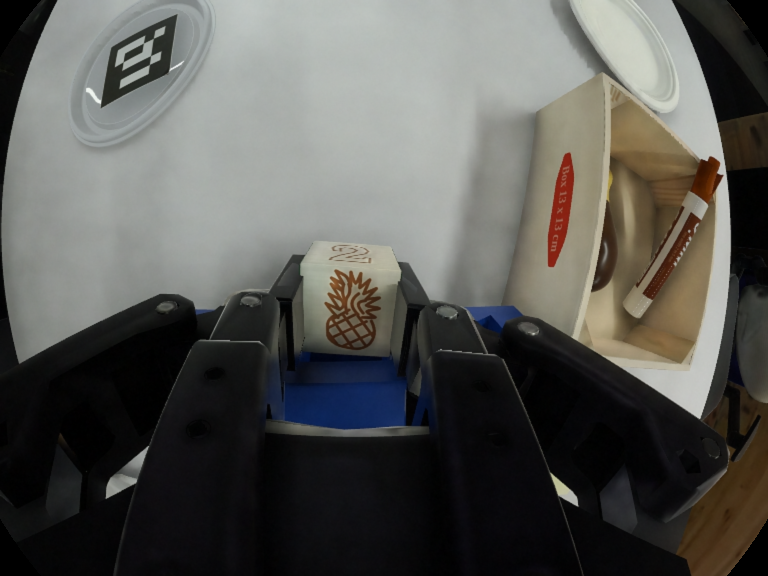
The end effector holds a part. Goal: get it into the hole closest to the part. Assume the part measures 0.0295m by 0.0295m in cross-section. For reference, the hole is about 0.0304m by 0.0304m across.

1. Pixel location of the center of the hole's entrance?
(345, 336)
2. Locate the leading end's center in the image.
(346, 332)
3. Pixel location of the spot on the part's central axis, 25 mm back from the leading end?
(350, 266)
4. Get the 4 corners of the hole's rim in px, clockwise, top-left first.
(307, 316), (381, 315), (392, 360), (299, 361)
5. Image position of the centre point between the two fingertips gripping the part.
(348, 284)
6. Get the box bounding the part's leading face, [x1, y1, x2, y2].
[299, 311, 390, 357]
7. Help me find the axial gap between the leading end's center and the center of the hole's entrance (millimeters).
1.7 mm
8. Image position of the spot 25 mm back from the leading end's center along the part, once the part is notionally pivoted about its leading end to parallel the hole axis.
(345, 266)
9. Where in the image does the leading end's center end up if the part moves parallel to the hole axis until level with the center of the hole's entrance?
(346, 336)
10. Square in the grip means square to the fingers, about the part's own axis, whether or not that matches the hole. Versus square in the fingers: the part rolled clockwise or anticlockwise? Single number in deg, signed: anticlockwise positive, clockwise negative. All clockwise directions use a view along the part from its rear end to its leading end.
-0.8
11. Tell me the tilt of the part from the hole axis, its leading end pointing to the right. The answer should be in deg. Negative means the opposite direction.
-3.9
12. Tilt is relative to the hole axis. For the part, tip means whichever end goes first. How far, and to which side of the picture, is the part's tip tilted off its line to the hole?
3.9° to the left
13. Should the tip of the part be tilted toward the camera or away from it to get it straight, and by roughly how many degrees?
Away from the camera, 1.6°
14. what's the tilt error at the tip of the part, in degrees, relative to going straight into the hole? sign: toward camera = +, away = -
+1.6°
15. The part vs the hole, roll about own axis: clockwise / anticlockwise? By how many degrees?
Clockwise, 2.6 deg
